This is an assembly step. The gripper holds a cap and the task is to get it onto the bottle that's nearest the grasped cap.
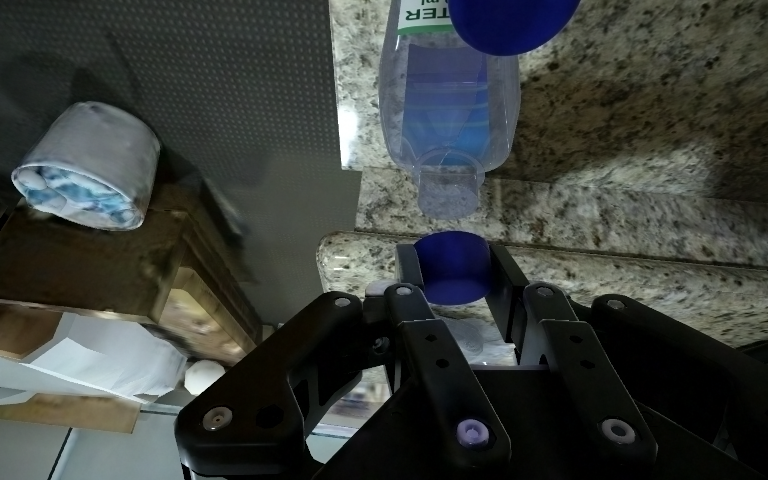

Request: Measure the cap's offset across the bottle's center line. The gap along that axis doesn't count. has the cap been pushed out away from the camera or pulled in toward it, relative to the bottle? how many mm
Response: pushed out away from the camera, 2.4 mm
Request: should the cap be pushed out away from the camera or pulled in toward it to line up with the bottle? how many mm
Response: pulled in toward the camera, 2.4 mm
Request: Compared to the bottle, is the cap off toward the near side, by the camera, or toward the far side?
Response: Toward the far side, 2.4 mm.
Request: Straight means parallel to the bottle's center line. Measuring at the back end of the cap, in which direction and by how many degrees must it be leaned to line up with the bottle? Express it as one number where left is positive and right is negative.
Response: +5°
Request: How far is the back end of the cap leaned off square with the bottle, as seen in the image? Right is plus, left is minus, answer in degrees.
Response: 5°
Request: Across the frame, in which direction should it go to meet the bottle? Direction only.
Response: left
